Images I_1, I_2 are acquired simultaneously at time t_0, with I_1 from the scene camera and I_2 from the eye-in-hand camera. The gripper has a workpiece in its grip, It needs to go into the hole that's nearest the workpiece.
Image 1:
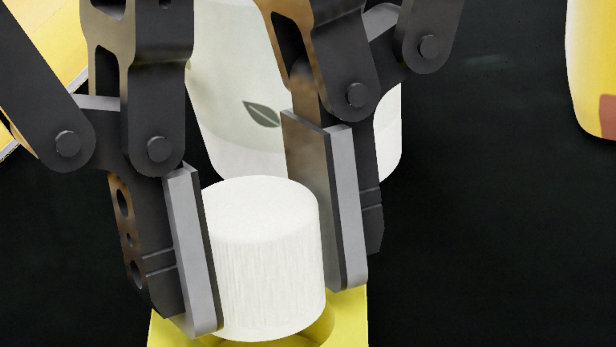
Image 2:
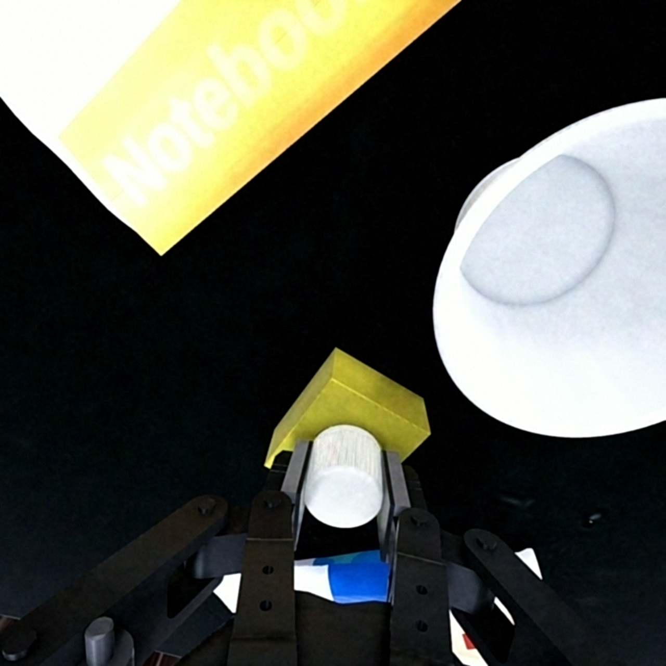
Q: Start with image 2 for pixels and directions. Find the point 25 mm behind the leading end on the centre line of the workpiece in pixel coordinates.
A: (342, 499)
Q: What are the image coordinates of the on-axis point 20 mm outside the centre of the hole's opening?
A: (343, 491)
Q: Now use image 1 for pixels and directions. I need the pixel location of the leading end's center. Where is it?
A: (259, 305)
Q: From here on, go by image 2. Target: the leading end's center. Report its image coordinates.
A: (345, 453)
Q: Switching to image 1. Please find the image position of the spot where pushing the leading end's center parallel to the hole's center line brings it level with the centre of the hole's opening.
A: (259, 314)
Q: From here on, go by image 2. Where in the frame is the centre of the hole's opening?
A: (345, 453)
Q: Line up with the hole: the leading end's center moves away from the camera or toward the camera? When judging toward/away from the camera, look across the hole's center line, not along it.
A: Away
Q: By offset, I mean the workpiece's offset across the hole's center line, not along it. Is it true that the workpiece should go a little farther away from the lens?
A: Yes
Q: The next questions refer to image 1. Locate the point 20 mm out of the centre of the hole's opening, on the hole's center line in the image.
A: (262, 244)
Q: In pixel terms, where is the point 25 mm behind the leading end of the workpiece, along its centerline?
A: (250, 206)
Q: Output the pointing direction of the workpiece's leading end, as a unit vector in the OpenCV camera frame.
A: [0.07, 0.88, 0.47]
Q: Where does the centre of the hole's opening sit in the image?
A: (264, 319)
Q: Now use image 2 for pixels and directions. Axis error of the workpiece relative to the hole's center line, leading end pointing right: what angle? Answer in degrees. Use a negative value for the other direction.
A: 0.5
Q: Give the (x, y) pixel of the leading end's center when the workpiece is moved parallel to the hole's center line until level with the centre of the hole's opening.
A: (346, 449)
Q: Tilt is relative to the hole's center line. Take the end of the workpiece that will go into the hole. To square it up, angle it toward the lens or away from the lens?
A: Toward the lens
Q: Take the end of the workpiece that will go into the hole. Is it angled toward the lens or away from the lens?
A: Away from the lens
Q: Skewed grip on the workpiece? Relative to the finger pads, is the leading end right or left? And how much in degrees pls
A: Right, 0.2°
